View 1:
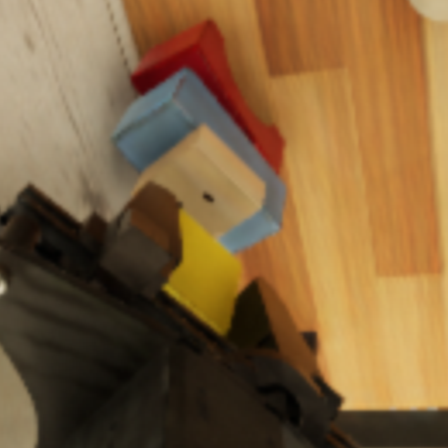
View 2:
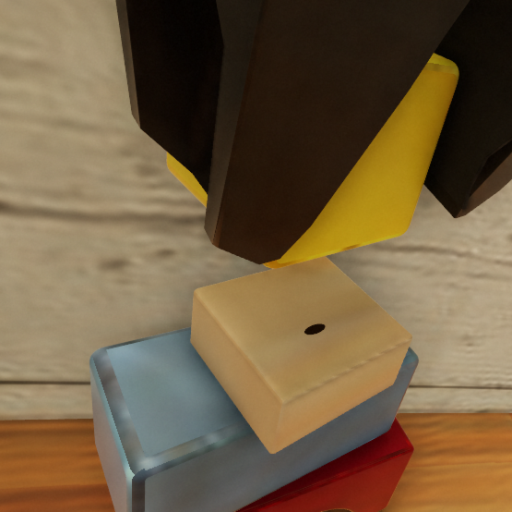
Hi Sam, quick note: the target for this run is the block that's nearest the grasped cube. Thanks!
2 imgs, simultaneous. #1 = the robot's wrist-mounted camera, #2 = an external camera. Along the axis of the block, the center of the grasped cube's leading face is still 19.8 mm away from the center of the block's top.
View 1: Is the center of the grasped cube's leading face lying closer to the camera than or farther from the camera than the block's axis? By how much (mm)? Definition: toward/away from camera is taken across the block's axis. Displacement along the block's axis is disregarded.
7.2 mm farther

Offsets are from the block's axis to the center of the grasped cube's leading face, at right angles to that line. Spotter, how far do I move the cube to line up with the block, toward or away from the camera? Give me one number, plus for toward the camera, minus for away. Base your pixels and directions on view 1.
+7.2 mm
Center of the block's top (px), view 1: x=195, y=201
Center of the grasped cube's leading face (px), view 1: x=175, y=257
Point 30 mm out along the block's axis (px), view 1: x=174, y=261
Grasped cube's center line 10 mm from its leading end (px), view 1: x=167, y=279
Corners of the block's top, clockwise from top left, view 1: x=129, y=194, x=194, y=142, x=263, y=208, x=196, y=254
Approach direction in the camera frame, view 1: [0.13, -0.52, 0.85]
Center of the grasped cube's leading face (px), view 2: x=291, y=206
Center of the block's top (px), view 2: x=308, y=312
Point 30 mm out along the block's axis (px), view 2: x=343, y=168
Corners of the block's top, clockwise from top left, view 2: x=191, y=287, x=325, y=252, x=416, y=335, x=282, y=403
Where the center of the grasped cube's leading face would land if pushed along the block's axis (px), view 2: x=274, y=297
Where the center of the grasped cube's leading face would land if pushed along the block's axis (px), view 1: x=189, y=218

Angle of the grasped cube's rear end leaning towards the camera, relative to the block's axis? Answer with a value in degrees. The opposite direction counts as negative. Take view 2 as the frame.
-1
